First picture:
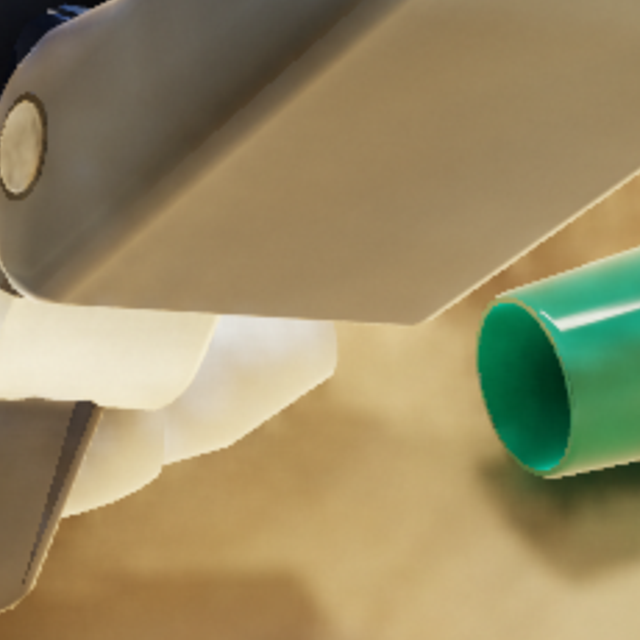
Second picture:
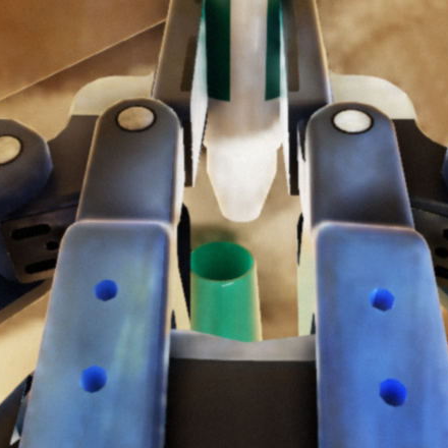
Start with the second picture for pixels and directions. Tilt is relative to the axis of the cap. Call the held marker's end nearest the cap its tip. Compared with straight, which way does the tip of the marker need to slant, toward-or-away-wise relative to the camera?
Away from the camera

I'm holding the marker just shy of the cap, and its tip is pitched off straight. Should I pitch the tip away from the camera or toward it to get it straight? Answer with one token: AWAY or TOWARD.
AWAY

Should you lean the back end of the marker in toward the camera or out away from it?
toward

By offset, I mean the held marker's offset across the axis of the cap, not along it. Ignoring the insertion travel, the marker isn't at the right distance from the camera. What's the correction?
Move it farther from the camera.

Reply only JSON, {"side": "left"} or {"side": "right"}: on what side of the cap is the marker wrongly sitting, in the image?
{"side": "right"}
